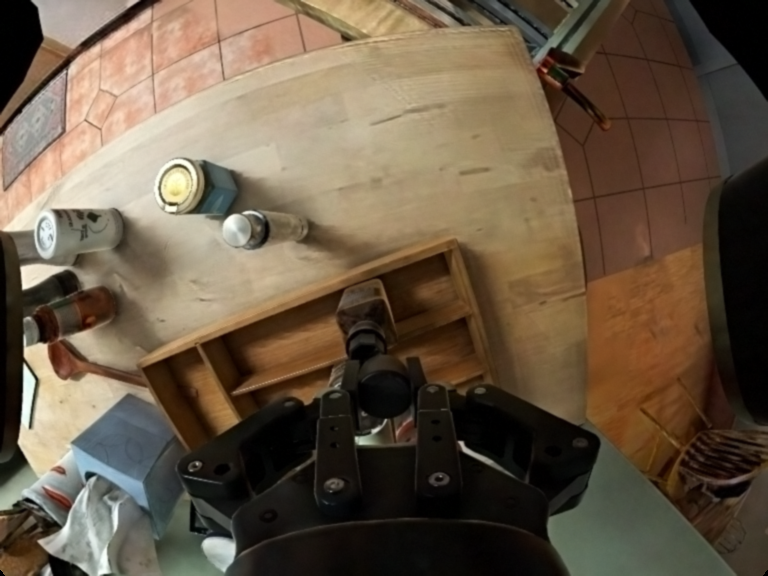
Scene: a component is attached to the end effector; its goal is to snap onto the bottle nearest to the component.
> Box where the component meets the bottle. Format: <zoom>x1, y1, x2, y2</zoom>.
<zoom>310, 280, 440, 410</zoom>
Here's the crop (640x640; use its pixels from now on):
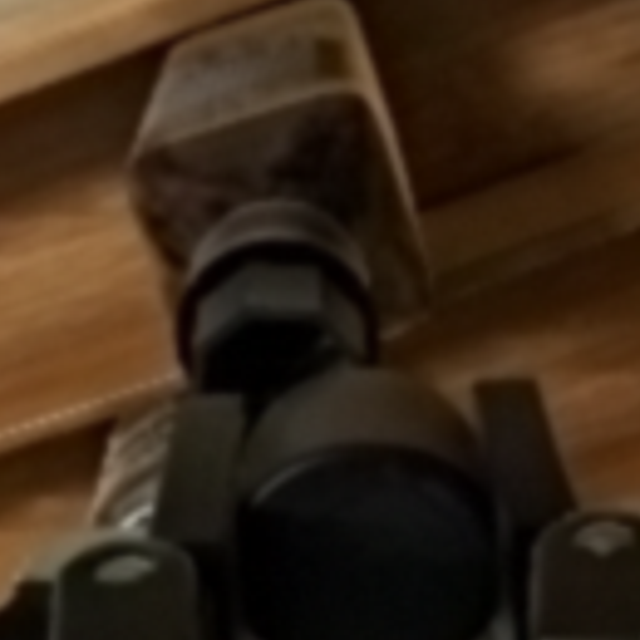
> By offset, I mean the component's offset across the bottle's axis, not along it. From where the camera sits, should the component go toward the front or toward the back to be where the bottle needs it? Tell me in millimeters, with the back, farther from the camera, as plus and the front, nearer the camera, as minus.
-3.4 mm
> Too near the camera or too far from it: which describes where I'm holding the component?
Too far from it.
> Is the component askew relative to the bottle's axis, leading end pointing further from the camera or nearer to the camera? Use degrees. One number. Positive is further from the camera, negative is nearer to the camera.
0
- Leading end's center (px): (362, 478)
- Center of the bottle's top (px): (277, 390)
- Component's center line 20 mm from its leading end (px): (368, 569)
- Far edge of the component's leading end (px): (366, 583)
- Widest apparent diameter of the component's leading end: 243 px
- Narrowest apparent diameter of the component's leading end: 215 px
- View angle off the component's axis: 26°
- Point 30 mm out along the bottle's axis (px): (275, 509)
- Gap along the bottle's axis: 17.2 mm
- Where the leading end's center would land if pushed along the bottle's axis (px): (356, 413)
